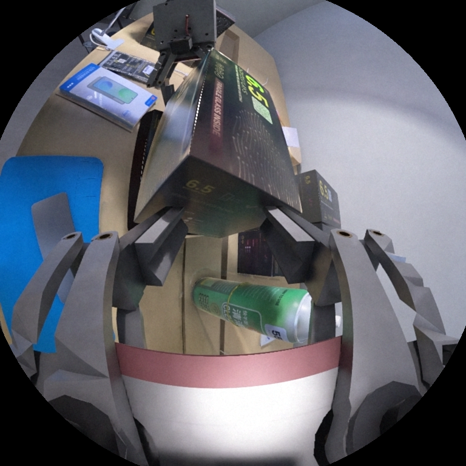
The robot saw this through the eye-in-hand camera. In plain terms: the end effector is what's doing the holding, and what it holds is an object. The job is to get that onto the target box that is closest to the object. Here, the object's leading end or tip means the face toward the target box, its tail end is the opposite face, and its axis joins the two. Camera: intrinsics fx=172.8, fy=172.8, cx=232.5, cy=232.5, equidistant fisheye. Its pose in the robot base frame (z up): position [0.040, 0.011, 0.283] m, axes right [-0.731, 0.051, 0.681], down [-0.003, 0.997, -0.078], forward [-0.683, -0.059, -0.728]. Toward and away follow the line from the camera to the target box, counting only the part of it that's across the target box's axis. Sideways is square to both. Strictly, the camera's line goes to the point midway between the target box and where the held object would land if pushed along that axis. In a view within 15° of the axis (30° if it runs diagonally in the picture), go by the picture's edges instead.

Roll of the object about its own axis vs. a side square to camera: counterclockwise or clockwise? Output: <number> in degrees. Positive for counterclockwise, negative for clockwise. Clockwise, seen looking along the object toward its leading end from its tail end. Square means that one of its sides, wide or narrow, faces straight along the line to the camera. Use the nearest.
+28
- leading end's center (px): (188, 159)

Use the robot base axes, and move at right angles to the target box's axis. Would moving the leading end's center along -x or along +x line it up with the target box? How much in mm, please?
-x, 0.3 mm
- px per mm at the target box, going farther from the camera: 0.6

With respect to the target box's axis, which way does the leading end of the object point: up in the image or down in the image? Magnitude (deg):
down, 5 degrees

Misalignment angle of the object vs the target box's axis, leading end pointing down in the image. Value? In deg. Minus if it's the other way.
+5
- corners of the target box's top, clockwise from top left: (153, 108), (209, 127), (210, 235), (139, 235)

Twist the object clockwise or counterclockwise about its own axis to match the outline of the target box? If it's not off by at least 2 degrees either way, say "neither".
counterclockwise

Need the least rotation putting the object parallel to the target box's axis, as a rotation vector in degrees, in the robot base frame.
[-8, 1, 0]

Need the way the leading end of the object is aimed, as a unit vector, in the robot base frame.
[0.01, 0.14, -0.99]
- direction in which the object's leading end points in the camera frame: [-0.68, 0.21, 0.70]
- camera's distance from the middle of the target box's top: 22.8 cm

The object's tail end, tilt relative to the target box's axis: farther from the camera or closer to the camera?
farther

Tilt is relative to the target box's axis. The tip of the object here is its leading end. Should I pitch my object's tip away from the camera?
Yes.

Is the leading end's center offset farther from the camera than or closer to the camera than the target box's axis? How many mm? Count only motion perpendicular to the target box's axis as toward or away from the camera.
0.0 mm

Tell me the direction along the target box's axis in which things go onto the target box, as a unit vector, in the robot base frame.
[0.00, 0.00, -1.00]
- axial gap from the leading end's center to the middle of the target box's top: 25.3 mm
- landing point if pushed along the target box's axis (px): (178, 167)
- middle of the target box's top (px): (178, 167)
